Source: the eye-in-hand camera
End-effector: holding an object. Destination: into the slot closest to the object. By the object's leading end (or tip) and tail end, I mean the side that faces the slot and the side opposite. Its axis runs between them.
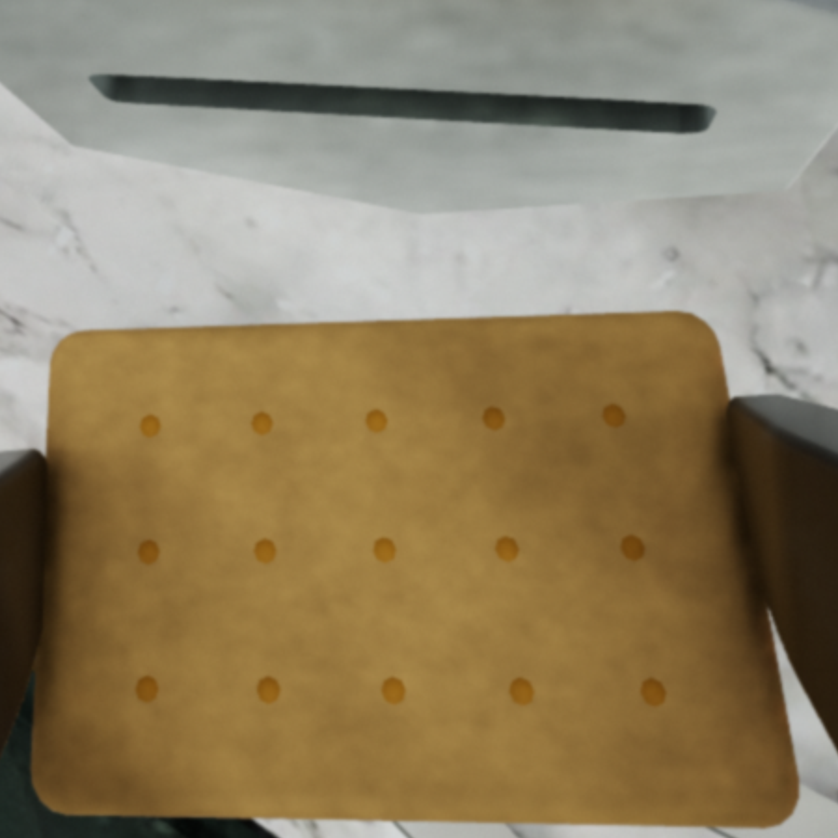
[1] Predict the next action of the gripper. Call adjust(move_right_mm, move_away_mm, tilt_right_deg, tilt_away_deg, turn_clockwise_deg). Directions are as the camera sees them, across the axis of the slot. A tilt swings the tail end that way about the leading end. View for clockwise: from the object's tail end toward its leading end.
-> adjust(-0.3, 2.5, -7, 5, -2)
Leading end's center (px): (373, 325)
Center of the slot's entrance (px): (388, 103)
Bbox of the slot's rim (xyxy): [81, 72, 719, 134]
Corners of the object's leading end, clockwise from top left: (52, 327), (710, 305), (696, 324), (75, 343)
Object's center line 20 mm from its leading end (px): (381, 570)
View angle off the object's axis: 78 degrees
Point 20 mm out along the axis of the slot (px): (370, 312)
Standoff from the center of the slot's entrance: 21.5 mm
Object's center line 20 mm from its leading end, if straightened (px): (352, 568)
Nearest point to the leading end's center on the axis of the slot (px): (369, 329)
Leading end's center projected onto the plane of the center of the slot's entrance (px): (392, 95)
